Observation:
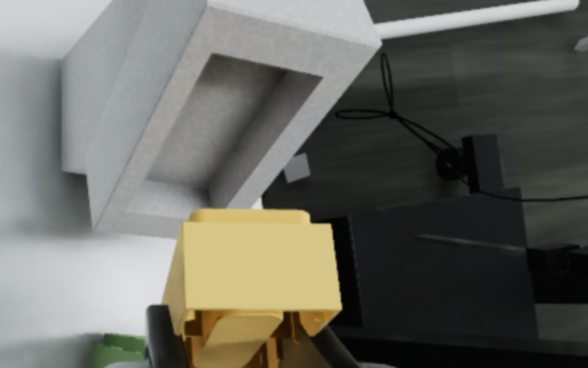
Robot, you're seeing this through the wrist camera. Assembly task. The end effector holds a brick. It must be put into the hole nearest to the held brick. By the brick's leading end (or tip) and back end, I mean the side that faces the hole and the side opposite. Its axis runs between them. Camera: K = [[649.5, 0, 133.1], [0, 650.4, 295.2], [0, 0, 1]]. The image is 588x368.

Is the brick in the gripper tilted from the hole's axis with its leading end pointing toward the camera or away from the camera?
Toward
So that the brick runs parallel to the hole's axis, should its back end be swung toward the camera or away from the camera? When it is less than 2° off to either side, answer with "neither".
Toward
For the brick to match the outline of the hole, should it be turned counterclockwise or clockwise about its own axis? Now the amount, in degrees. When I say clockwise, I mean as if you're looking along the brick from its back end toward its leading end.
Clockwise, 17°
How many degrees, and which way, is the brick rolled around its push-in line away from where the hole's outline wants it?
17° counterclockwise.
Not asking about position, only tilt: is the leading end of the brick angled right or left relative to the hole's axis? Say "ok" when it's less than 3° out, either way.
Right
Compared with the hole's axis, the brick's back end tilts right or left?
Left
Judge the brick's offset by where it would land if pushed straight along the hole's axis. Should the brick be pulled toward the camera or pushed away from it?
pushed
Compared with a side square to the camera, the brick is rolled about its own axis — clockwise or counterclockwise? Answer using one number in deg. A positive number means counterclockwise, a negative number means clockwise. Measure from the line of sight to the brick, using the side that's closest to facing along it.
-12
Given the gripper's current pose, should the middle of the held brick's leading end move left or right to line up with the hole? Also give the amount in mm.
Right, 3.1 mm
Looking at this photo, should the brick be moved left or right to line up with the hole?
It should be moved right.
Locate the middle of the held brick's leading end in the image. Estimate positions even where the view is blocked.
(227,262)
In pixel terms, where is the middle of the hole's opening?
(213,151)
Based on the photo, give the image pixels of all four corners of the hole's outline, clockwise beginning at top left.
(211,52), (323,76), (215,222), (125,211)
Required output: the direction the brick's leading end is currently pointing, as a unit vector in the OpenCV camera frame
[-0.01, -0.94, 0.35]
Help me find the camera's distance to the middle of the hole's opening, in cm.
19.3 cm
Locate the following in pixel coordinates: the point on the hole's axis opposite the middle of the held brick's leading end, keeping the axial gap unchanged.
(240,265)
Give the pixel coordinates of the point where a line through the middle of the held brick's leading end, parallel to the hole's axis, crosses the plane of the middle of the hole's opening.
(202,148)
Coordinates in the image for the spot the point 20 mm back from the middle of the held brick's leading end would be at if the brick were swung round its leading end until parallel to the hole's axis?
(243,332)
